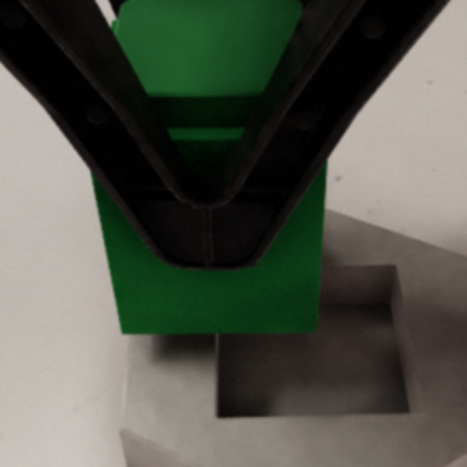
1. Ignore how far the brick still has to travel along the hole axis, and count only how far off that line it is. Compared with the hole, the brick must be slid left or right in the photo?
Right
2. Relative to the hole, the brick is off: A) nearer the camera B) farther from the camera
B
